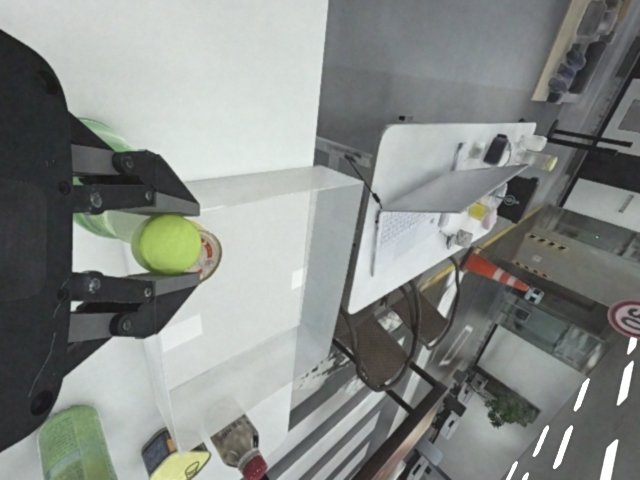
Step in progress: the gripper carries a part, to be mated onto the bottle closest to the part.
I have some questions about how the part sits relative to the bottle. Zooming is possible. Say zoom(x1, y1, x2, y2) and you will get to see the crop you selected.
zoom(80, 180, 200, 300)
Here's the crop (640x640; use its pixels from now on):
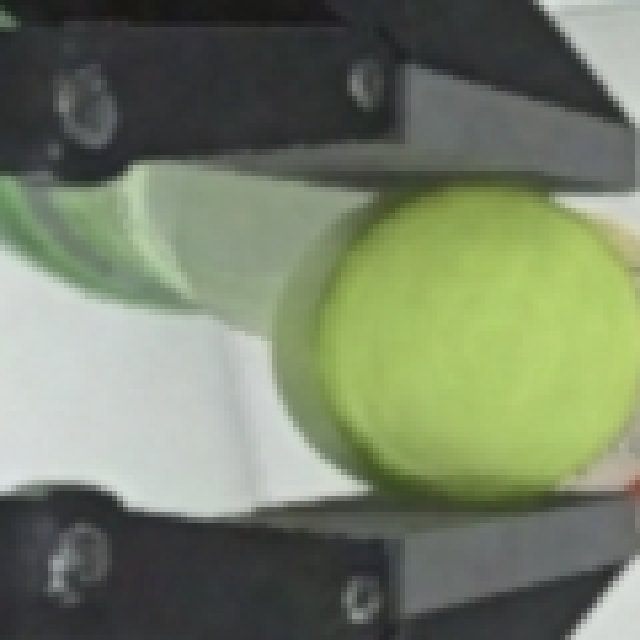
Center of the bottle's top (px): [318, 233]
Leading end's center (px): [447, 343]
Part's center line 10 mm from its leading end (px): [488, 343]
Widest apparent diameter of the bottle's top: 281 px
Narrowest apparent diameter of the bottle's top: 224 px
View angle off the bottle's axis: 27.9 degrees
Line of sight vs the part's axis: 19.9 degrees
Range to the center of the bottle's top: 19.6 cm
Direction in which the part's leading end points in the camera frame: [-0.74, 0.01, 0.68]
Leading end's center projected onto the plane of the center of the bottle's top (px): [357, 233]
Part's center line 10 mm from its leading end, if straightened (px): [485, 390]
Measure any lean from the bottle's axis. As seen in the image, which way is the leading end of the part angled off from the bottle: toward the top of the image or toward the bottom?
bottom
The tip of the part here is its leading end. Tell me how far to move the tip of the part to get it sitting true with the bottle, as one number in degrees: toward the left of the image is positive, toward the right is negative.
-10.3°
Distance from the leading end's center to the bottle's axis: 3.6 mm
